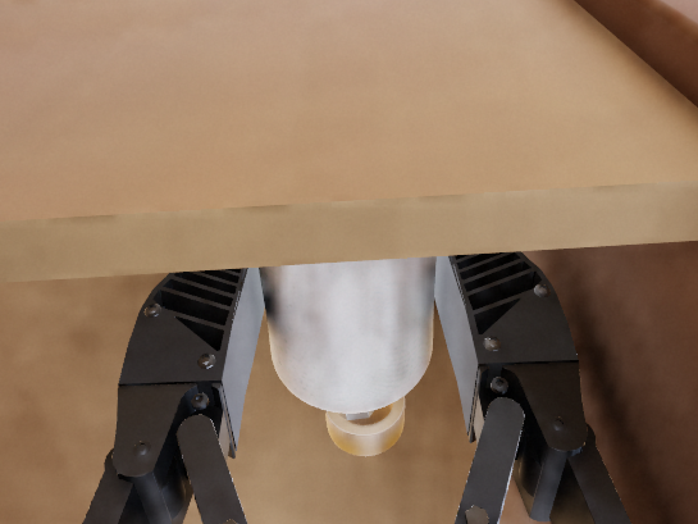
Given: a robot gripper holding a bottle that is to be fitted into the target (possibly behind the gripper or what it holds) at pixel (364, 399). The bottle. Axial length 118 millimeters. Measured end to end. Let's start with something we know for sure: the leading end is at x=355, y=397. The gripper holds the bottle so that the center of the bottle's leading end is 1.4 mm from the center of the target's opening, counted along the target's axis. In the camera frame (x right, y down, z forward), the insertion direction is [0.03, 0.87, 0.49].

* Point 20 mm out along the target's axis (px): x=362, y=357
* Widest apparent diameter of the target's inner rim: 58 px
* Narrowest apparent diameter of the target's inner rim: 49 px

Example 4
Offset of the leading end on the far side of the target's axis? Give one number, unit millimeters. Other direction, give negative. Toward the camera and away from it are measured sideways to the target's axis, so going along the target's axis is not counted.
0

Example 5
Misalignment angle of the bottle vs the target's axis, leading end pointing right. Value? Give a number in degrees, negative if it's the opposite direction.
0
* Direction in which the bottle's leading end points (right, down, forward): [0.02, 0.87, 0.50]

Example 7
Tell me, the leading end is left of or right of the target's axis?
Left
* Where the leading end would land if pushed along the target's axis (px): x=355, y=400
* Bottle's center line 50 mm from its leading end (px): x=349, y=283
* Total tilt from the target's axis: 0°
